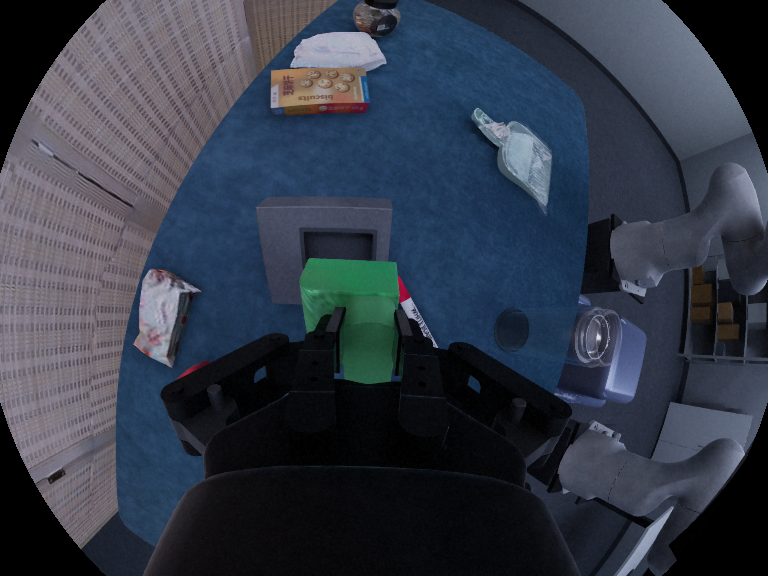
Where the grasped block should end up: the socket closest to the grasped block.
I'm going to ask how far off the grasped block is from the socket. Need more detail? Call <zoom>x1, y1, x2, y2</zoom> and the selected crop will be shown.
<zoom>220, 180, 450, 410</zoom>
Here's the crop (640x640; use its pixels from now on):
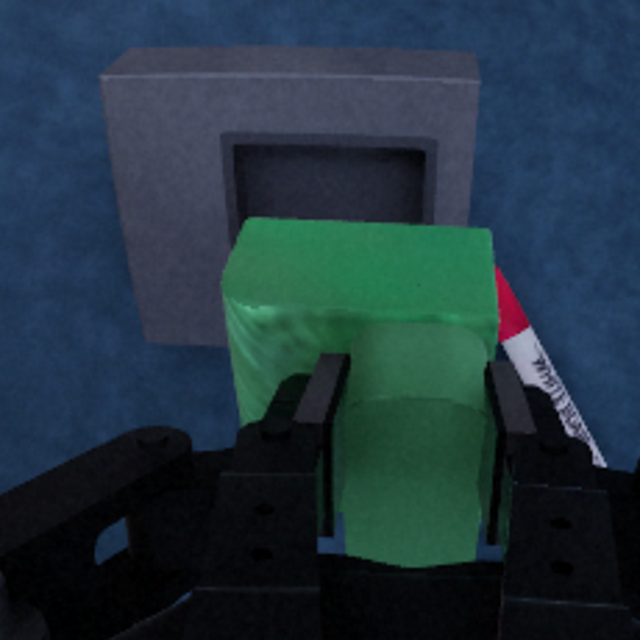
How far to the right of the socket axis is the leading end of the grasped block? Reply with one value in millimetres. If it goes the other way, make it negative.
15
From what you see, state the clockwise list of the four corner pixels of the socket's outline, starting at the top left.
[231, 143], [426, 149], [417, 319], [247, 312]
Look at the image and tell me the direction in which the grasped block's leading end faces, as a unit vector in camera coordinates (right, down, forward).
[-0.01, -0.58, 0.81]
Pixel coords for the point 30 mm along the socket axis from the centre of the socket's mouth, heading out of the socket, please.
[318, 286]
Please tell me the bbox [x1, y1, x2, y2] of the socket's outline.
[231, 143, 426, 319]
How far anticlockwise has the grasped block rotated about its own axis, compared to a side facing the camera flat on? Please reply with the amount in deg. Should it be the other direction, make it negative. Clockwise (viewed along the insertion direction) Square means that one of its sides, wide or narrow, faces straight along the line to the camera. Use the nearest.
6
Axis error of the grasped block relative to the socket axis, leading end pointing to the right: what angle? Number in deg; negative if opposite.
1
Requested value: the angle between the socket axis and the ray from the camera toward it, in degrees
31
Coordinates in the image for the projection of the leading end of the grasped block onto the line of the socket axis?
[304, 356]
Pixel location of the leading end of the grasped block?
[366, 326]
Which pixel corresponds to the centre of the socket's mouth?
[329, 236]
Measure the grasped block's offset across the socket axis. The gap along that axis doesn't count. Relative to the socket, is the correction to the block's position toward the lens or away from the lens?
Away from the lens
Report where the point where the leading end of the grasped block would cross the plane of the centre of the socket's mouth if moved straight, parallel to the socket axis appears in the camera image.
[380, 209]
